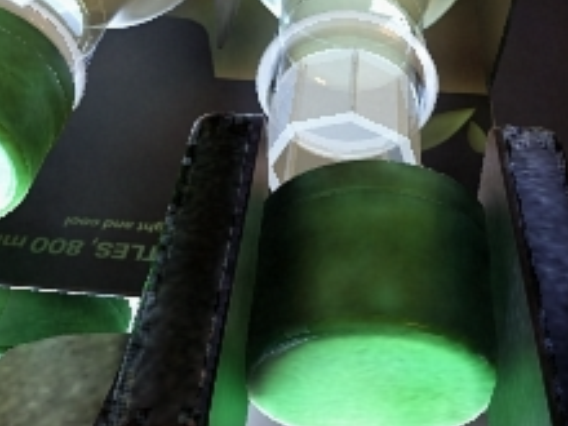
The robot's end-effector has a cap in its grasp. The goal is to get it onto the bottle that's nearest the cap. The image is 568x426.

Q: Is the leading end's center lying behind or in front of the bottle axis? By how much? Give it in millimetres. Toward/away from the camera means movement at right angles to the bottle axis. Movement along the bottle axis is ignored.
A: 4.9 mm in front
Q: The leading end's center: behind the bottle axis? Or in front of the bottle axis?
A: In front
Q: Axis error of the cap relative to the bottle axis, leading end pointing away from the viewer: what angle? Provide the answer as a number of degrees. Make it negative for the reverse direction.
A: -6
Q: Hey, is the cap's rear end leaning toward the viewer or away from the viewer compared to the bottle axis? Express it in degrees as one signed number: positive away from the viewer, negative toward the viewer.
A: 6
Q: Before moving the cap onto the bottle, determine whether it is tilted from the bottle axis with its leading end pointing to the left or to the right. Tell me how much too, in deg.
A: 1° left
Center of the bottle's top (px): (341, 173)
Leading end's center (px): (372, 235)
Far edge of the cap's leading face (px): (367, 299)
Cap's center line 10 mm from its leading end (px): (371, 318)
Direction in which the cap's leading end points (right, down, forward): [0.02, -0.67, 0.74]
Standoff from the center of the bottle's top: 14.4 mm
